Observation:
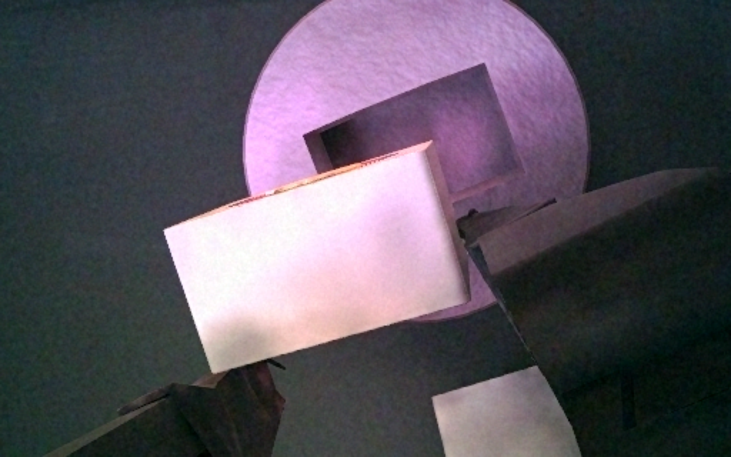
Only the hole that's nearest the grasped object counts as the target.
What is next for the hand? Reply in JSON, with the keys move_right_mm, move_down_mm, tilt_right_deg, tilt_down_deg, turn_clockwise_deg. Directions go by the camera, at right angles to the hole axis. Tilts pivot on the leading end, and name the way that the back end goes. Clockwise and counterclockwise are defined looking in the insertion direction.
{"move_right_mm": 9.8, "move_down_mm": -12.1, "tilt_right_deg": 0, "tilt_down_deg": 0, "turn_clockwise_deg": -4}

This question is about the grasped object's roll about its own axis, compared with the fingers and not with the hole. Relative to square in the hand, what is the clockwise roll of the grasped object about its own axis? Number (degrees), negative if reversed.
+8
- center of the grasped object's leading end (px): [349, 228]
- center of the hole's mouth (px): [412, 153]
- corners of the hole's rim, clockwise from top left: [301, 133], [483, 60], [526, 175], [344, 243]
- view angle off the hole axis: 4°

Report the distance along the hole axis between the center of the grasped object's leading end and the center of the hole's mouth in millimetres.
Can't tell exactly when looking along the axis: probably 21 to 40 mm. A side view would help.
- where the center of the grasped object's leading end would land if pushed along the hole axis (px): [367, 209]
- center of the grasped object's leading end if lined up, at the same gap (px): [403, 161]
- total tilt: 0°
